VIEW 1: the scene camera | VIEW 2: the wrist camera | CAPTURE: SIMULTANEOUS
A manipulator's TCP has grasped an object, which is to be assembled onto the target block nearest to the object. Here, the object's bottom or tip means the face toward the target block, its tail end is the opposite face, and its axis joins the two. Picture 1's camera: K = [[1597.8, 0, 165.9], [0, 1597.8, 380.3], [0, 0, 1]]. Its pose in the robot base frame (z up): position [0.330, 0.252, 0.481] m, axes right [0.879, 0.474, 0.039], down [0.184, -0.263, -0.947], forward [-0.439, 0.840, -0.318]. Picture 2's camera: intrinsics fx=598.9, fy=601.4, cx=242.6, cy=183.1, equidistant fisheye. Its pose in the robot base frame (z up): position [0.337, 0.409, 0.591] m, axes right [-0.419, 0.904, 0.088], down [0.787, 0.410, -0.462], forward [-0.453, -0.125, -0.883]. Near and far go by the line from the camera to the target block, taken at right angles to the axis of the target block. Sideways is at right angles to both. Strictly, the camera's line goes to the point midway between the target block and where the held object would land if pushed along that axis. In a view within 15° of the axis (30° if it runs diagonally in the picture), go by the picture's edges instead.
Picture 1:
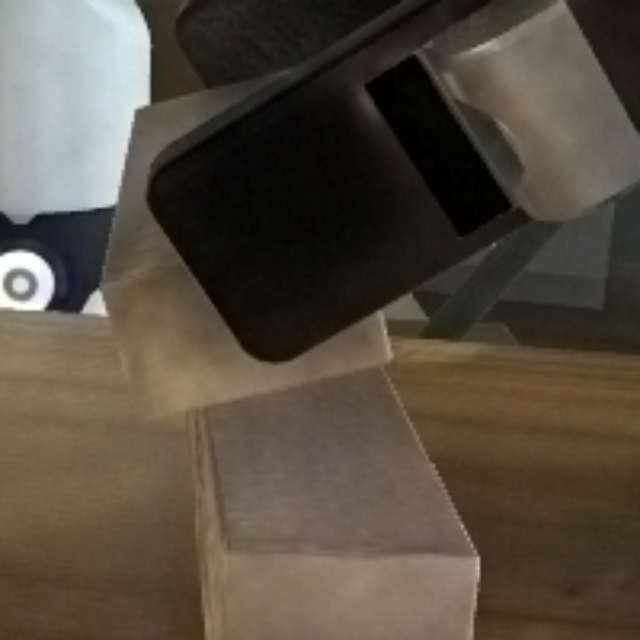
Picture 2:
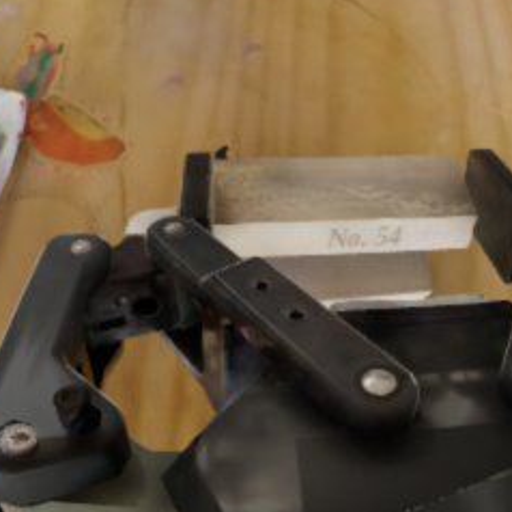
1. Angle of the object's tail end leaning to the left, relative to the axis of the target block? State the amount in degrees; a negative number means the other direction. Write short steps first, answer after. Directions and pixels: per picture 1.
Bottom at (255, 270)
10 mm back along its center line: (234, 190)
If it were straight, that would be at (260, 186)
The difference has a component of 25.6 px to the left
At about 8.75 px/mm, that's 25.6 / 8.75 = 2.9 mm
Its tail end leans asin(2.9 / 10) = 17° that way, so its bottom points to the right
=> 17
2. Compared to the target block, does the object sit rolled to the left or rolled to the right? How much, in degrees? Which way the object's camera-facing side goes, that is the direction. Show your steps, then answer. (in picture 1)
Across its bottom, its midline runs from (152, 296) to (359, 244)
Matched to the target block, that would run from (152, 298) to (358, 243)
So it's rolled about 4° to the left
=> left, 4°
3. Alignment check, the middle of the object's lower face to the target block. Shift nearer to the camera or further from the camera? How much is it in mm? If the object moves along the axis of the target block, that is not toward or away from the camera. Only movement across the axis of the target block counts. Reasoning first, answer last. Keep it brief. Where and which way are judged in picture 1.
Picture 1: bottom at (255, 270), target block at (308, 419)
Picture 2: bottom at (337, 221), target block at (316, 264)
Let g be the gap along the axis, d the offset away from picture 1's camera, and s the offset to the right in picture 1
s ≈ -7.4 mm
In picture 1 it looks 16.8 mm out along the axis: 0.94 g + 0.34 d + 0.01 s = 16.8
In picture 2 it looks -1.0 mm across the axis (right is positive): 0.87 d + 0.49 s = -1.0
Solving: g = 16.9 mm, d = 3.0 mm
=> nearer, 3.0 mm
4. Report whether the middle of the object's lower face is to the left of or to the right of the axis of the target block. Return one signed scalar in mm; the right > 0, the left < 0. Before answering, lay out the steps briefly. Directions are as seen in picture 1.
Bottom at (255, 270), target block at (308, 419)
Gap along the axis ≈ 16.8 mm
Pushed straight on, it lands at (247, 406)
Its miss has a component of 62.3 px to the left
Scale that way ≈ 8.44 px/mm
Offset = 62.3 / 8.44 = 7.4 mm
=> -7.4
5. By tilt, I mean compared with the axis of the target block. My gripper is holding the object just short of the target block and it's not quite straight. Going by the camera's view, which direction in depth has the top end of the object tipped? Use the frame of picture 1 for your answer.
Toward the camera
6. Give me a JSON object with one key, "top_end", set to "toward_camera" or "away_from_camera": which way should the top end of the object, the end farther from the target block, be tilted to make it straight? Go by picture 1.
{"top_end": "away_from_camera"}
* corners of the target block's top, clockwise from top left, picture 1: (187, 323), (368, 328), (487, 559), (220, 552)
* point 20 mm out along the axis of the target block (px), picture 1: (320, 253)
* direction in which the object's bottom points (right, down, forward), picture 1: [0.26, 0.90, 0.36]
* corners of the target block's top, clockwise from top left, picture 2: (192, 232), (419, 220), (435, 292), (197, 311)
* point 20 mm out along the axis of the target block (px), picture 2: (330, 239)
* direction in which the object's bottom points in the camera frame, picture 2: [-0.02, 0.70, 0.71]
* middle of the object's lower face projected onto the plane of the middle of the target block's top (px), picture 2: (325, 242)
